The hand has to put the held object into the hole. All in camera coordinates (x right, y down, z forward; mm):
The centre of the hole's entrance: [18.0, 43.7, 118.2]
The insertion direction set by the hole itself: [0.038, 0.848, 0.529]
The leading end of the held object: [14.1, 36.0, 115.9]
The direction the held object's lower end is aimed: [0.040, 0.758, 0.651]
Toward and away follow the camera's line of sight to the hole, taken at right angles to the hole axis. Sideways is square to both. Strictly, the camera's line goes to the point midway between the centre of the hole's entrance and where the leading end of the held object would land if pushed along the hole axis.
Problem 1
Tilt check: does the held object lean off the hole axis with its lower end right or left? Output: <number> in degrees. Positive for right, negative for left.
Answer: -1

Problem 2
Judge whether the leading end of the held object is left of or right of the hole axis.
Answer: left

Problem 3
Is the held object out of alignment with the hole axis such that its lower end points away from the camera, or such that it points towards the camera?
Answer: away

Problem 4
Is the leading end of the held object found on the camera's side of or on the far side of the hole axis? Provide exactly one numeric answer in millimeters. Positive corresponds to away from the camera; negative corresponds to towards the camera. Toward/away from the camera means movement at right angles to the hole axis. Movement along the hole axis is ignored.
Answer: +1.6
